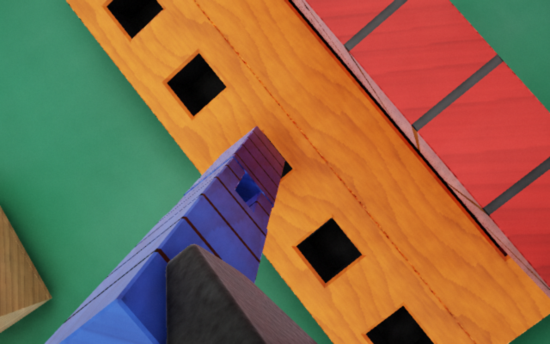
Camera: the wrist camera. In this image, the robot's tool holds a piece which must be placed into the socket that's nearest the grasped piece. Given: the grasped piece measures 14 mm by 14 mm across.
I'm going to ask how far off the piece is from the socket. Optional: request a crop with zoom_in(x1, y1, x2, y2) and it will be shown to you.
zoom_in(140, 30, 360, 250)
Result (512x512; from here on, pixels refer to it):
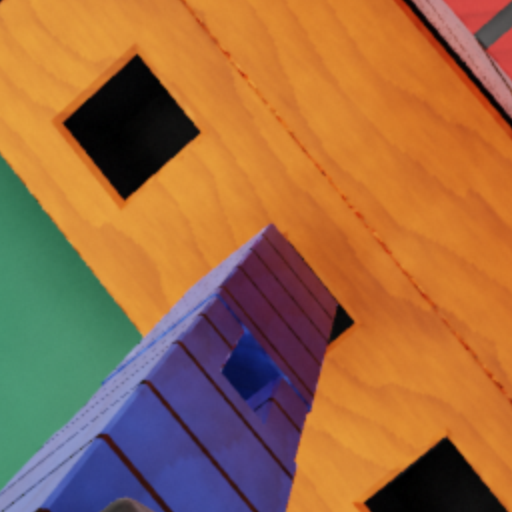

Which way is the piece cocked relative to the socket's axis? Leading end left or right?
Left

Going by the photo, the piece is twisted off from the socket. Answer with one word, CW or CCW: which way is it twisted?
CW

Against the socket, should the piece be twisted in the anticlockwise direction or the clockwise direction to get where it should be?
anticlockwise

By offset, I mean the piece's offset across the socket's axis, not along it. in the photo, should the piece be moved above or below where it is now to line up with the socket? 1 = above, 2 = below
2

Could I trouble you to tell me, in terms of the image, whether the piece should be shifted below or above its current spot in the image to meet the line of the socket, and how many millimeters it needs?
Below, 2.7 mm

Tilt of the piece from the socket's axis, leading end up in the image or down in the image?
Up

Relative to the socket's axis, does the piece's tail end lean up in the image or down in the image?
Down

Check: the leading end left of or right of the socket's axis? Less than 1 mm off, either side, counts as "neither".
Right

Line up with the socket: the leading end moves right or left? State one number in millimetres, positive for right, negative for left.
-2.2

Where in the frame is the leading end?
[264, 295]

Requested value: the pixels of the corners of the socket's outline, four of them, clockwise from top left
[202, 307], [287, 234], [358, 323], [272, 395]

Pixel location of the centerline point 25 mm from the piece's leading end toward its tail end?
[245, 329]

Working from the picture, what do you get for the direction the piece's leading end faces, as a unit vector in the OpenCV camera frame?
[0.06, -0.18, 0.98]

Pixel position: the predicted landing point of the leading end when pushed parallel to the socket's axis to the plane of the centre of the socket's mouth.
[294, 296]

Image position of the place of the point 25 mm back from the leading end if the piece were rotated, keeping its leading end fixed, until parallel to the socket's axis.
[207, 293]
